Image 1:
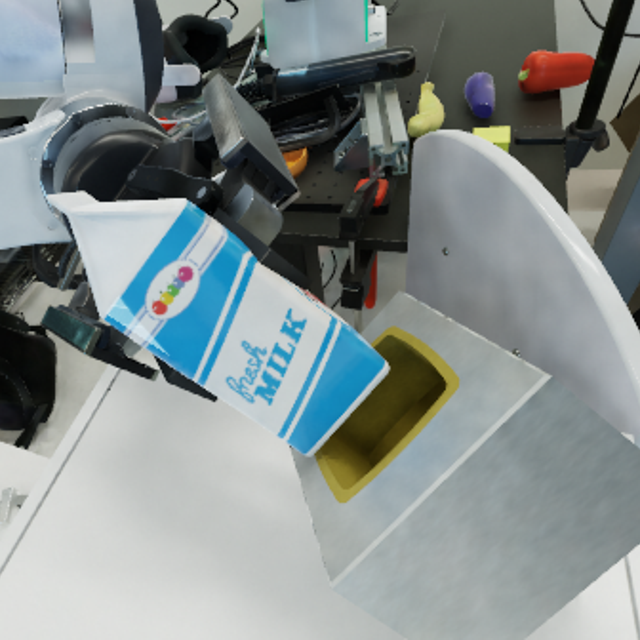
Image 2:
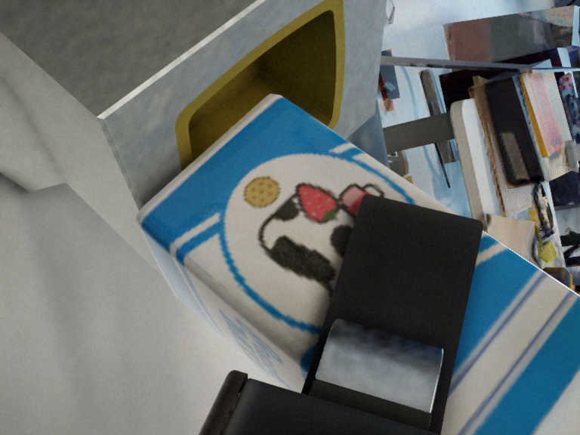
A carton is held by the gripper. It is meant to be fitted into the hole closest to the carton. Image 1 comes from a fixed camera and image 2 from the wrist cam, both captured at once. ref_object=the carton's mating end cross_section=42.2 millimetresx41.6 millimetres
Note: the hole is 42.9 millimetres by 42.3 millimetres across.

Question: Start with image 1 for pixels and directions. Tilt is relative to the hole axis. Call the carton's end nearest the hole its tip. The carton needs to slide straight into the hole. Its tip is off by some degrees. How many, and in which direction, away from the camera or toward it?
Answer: 3 degrees, away from the camera.
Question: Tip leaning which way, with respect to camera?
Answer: Away from the camera.
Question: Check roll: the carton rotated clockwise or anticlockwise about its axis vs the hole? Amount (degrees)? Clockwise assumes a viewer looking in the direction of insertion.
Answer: 2° anticlockwise
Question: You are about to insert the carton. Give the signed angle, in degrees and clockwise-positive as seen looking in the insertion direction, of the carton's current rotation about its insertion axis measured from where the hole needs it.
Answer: -2°
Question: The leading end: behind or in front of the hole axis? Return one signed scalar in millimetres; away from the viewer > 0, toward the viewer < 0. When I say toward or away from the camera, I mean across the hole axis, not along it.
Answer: 19.9
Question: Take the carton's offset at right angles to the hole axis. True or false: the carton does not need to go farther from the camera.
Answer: True
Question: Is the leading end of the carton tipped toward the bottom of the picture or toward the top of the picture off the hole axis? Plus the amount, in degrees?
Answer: 0°
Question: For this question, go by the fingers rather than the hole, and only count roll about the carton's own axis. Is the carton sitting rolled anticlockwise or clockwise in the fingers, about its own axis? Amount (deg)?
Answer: 1° clockwise
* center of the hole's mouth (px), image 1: [369, 404]
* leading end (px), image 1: [331, 387]
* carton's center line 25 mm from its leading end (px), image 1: [275, 346]
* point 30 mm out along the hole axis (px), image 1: [291, 346]
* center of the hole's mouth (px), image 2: [270, 121]
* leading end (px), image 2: [218, 196]
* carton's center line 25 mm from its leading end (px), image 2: [304, 263]
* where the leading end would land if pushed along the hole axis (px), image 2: [211, 190]
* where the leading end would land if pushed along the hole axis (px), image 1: [337, 391]
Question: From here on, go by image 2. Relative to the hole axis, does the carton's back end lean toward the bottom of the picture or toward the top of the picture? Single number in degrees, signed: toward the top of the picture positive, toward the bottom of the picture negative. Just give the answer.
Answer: 3
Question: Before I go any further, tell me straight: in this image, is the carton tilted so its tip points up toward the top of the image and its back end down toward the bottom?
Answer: No
